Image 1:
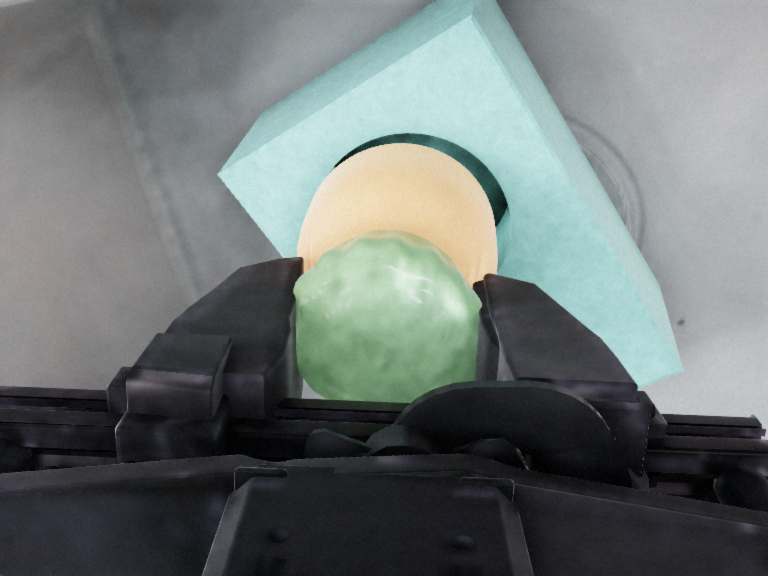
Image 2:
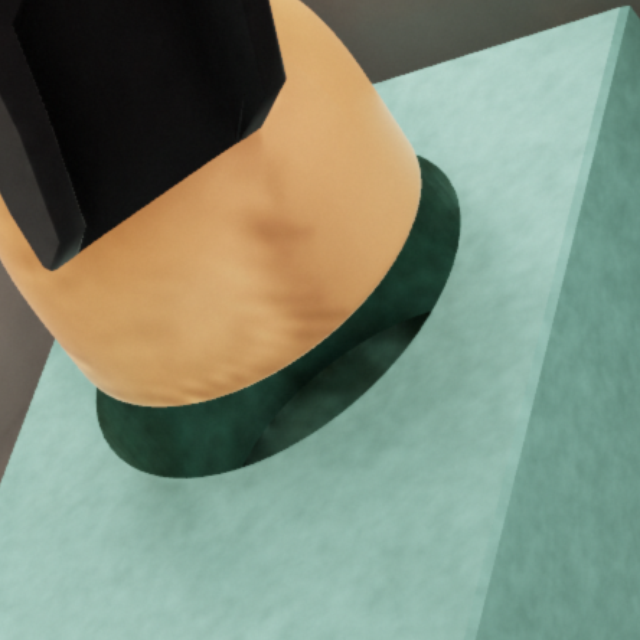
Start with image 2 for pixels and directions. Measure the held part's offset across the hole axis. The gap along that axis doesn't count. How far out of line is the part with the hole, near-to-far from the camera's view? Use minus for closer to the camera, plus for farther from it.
+1.9 mm
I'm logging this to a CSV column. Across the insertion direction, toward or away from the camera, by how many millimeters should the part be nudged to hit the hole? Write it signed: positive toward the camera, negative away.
1.9
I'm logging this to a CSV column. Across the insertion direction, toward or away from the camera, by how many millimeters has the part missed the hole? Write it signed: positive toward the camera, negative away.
-1.9
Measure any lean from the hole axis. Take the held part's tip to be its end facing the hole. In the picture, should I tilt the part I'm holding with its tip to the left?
No
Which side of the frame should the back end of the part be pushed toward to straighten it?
Left
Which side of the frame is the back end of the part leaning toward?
Right
